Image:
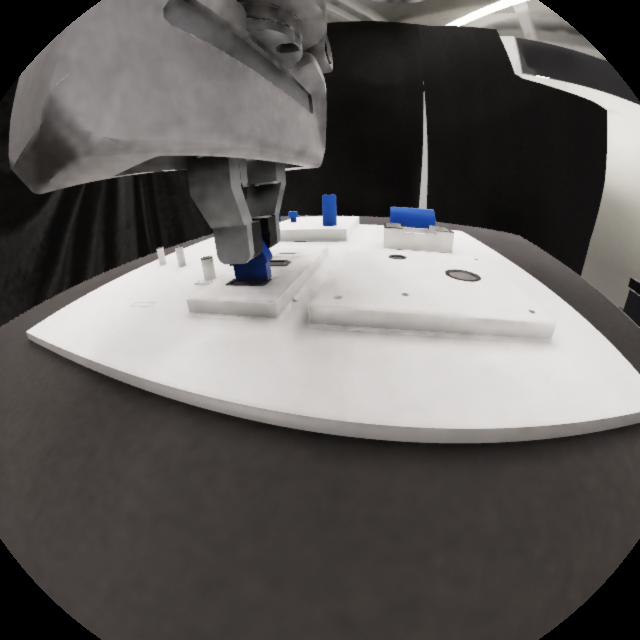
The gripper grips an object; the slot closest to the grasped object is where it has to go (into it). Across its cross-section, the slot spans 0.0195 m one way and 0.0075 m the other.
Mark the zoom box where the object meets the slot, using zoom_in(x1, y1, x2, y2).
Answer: zoom_in(210, 210, 310, 310)
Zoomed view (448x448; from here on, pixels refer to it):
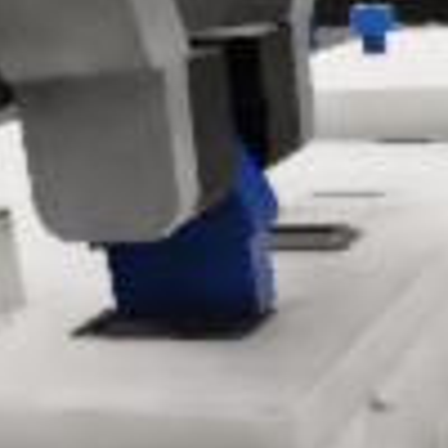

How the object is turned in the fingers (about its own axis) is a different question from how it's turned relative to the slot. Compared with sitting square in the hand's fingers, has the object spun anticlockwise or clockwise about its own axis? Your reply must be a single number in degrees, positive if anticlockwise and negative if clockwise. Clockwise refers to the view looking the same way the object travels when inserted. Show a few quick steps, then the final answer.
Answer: Across its lower end, its midline runs from (128, 314) to (268, 307)
Square in the fingers, that would run from (132, 311) to (265, 309)
So it's rolled about 5° anticlockwise
Answer: +5

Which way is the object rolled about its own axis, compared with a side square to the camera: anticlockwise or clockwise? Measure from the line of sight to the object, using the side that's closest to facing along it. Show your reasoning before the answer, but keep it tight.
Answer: Across its lower end, its midline runs from (128, 314) to (268, 307)
Square to the camera, that would run from (122, 324) to (272, 296)
So it's rolled about 25° clockwise
Answer: clockwise

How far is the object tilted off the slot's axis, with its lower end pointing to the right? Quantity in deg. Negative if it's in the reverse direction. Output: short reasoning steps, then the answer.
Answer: Lower end at (196, 310)
10 mm back along its center line: (183, 230)
If it were straight, that would be at (186, 230)
The difference has a component of 2.6 px to the left
At about 8.46 px/mm, that's 2.6 / 8.46 = 0.3 mm
Its tail end leans asin(0.3 / 10) = 2° that way, so its lower end points to the right
Answer: +2
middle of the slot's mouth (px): (171, 321)
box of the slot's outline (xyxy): [87, 311, 256, 333]
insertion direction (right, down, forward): [0.04, 0.89, 0.46]
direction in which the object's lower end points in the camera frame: [0.08, 0.88, 0.46]
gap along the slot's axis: 0.8 mm
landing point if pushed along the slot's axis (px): (197, 316)
